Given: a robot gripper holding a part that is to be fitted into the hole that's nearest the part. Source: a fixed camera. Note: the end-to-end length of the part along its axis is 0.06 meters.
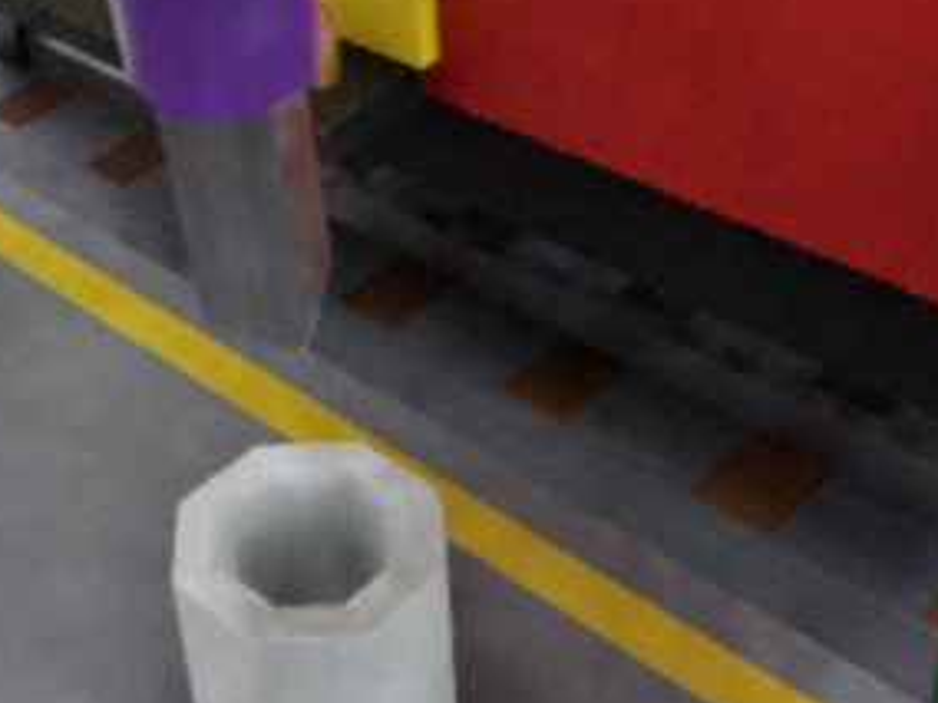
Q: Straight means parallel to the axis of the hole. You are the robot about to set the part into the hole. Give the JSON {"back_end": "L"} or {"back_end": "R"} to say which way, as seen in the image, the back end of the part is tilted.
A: {"back_end": "L"}
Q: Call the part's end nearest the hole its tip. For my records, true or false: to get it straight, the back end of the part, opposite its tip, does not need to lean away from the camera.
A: False
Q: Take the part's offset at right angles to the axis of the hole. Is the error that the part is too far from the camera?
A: No
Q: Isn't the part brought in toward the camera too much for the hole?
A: Yes
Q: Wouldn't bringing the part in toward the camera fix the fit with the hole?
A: No
